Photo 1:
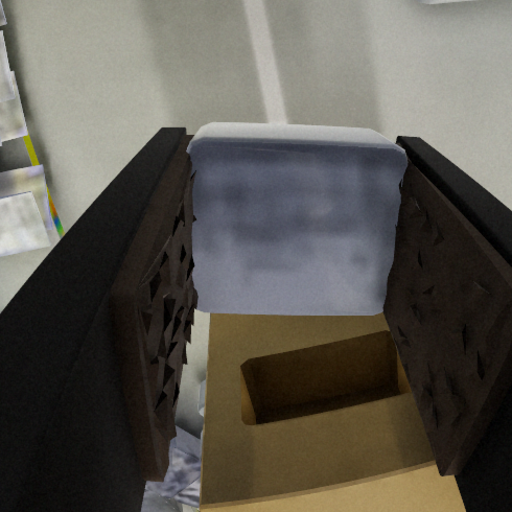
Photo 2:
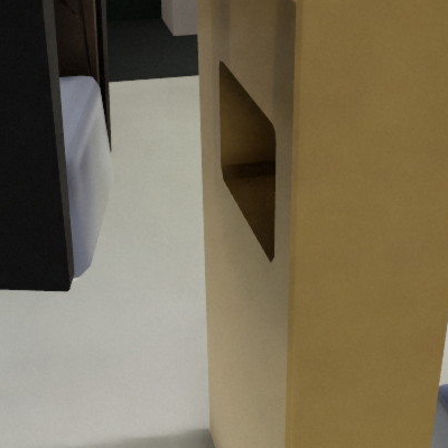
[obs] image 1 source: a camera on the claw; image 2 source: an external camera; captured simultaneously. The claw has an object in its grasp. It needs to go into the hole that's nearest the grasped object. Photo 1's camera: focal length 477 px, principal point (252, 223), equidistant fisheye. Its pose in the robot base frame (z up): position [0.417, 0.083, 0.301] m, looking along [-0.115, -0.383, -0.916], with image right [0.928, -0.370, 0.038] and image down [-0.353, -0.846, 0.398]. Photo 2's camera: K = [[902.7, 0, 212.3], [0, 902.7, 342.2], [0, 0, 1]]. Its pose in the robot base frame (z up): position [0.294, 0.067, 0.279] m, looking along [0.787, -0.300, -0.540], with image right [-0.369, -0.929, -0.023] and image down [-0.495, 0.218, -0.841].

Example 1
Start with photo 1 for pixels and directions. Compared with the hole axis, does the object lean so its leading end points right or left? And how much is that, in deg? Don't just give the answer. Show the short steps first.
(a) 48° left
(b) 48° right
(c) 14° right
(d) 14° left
Leading end at (286, 293)
20 mm back along its center line: (293, 178)
If it were straight, that would be at (263, 183)
The difference has a component of 30.4 px right
At about 6.49 px/mm, that's 30.4 / 6.49 = 4.7 mm
Its tail end leans asin(4.7 / 20) = 14° that way, so its leading end points left
So: d

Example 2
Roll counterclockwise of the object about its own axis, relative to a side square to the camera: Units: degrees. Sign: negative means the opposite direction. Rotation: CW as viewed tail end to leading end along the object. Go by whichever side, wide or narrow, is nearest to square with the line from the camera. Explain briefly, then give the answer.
Across its leading end, its midline runs from (195, 290) to (374, 294)
Square to the camera, that would run from (197, 286) to (375, 298)
So it's rolled about 5° counterclockwise
So: 5

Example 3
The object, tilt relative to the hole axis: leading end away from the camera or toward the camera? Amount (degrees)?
toward, 4°

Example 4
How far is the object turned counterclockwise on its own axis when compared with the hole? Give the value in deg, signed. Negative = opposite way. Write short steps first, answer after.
Across its leading end, its midline runs from (195, 290) to (374, 294)
Matched to the hole, that would run from (195, 291) to (373, 292)
So it's rolled about 2° clockwise
So: -2

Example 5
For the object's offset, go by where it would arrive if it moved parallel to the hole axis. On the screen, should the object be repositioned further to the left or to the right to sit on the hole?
It should be repositioned further to the right.

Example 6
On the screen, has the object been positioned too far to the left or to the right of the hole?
It has been positioned too far to the left.
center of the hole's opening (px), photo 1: (324, 375)
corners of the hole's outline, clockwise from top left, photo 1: (240, 360), (393, 328), (422, 389), (241, 427)
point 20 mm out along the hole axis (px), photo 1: (310, 293)
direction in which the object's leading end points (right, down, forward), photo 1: [-0.03, 0.94, 0.34]
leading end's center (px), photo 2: (95, 171)
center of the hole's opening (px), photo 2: (244, 155)
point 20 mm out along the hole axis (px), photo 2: (107, 169)
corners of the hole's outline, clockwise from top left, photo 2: (218, 56), (276, 128), (274, 269), (221, 175)
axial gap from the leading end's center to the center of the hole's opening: 22.0 mm
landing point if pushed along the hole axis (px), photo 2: (251, 155)
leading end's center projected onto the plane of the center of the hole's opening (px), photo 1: (305, 384)

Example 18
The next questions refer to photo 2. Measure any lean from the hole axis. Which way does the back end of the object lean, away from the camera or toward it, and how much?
Away from the camera, 14 degrees.
